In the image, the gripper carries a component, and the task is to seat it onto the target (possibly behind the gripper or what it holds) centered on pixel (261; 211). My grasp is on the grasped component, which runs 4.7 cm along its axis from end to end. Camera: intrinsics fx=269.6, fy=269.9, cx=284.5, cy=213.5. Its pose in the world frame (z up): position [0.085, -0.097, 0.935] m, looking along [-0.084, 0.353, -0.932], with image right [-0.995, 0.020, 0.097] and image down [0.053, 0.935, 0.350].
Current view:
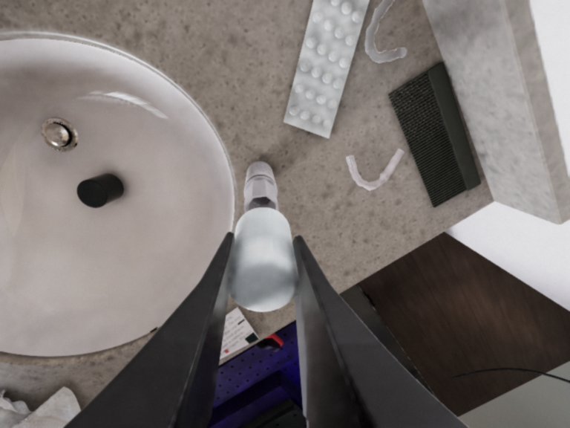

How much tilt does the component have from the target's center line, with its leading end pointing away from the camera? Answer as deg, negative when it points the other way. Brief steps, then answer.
Leading end at [262, 229]
30 mm back along its center line: [263, 262]
If it were straight, that would be at [264, 256]
The difference has a component of 6.8 px farther from the camera
At about 1.91 px/mm, that's 6.8 / 1.91 = 3.6 mm
Its rear end leans asin(3.6 / 30) = 7° that way, so its leading end points closer to the camera
Final answer: -7
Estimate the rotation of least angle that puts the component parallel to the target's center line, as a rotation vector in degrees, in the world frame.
[7, -1, 0]
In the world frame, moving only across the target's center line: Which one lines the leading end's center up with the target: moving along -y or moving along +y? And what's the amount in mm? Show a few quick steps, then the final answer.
Move right ≈ -0.2 mm, along [-1.00, 0.00, 0.00]
Move farther from the camera ≈ 0.9 mm, along [0.00, 1.00, 0.00]
y: -0.2 × 0.0 + 0.9 × 1.0 = 0.9 mm
Final answer: 0.9 mm +y
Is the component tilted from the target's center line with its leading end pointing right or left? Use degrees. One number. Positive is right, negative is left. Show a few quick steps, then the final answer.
Leading end at [262, 229]
30 mm back along its center line: [263, 262]
If it were straight, that would be at [264, 256]
The difference has a component of 1.2 px left
At about 2.19 px/mm, that's 1.2 / 2.19 = 0.5 mm
Its rear end leans asin(0.5 / 30) = 1° that way, so its leading end points right
Final answer: 1
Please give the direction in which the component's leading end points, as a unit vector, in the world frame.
[-0.02, -0.12, -0.99]
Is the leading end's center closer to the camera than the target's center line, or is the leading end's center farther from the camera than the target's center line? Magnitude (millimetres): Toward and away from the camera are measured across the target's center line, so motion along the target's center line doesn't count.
0.9 mm closer
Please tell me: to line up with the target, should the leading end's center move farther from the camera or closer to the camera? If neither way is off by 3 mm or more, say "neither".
neither
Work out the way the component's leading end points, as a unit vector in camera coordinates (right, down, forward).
[-0.08, -0.46, 0.89]
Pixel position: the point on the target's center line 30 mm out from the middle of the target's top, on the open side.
[262, 229]
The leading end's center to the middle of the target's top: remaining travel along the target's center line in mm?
32.2 mm
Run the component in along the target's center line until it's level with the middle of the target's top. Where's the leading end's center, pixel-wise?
[261, 210]
